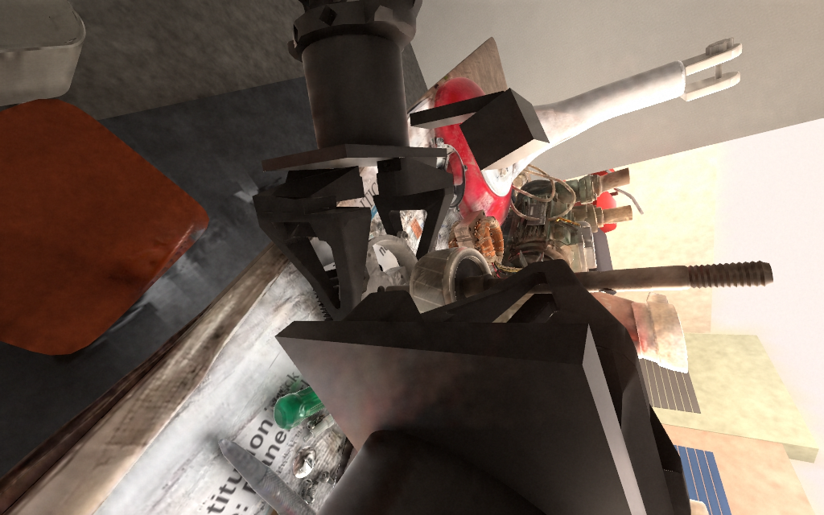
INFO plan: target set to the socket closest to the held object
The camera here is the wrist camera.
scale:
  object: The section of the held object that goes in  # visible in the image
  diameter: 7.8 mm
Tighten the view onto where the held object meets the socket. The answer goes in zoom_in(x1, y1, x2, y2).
zoom_in(340, 240, 440, 340)
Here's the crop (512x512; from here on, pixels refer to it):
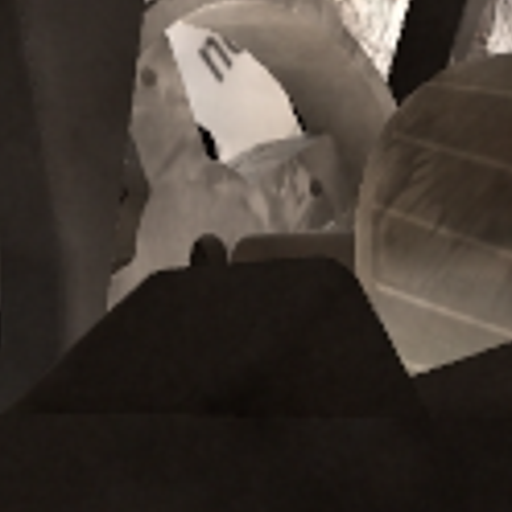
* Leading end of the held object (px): (252, 263)
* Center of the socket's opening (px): (209, 262)
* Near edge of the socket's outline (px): (190, 263)
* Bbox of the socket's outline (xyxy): [189, 233, 228, 290]
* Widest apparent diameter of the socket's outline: 58 px
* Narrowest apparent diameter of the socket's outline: 38 px
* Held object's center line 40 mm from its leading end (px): (478, 252)
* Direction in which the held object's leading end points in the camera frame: [-0.71, 0.11, 0.69]
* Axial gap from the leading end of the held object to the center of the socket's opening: 11.0 mm
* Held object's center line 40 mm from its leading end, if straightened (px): (508, 247)
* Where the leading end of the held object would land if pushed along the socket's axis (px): (192, 266)
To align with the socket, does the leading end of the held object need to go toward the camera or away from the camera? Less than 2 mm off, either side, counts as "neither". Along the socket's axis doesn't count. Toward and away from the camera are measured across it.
Away
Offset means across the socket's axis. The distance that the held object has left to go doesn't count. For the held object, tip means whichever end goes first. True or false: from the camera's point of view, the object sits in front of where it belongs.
True
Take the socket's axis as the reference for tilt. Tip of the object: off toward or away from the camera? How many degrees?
Away, 9°
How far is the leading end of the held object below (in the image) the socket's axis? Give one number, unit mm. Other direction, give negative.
0.5
